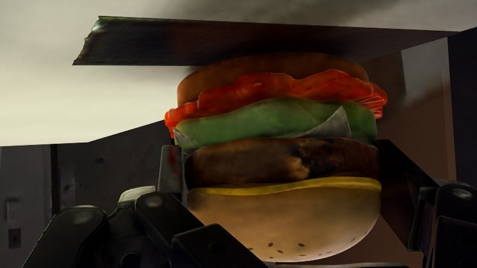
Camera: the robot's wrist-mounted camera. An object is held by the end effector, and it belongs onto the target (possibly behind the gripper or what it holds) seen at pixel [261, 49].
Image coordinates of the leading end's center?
(266, 83)
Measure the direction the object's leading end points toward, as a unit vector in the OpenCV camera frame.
[-0.04, -0.97, 0.24]
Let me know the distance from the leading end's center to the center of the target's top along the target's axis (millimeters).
6.9 mm
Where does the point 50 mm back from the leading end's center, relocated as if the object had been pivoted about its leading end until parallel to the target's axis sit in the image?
(277, 216)
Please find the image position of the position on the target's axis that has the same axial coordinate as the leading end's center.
(263, 70)
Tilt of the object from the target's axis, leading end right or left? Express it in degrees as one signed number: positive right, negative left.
0
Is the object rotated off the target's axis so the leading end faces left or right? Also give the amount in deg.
0 degrees
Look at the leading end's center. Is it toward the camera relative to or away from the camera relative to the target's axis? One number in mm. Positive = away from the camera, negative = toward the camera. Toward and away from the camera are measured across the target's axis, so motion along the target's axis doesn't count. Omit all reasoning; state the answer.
27.6
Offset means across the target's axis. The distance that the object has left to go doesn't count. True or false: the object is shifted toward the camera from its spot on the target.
False
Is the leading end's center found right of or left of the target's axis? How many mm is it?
Right, 0.6 mm
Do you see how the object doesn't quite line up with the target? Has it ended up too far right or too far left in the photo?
It's ended up too far right.
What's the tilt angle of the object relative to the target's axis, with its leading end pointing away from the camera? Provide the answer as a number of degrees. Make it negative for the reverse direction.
8
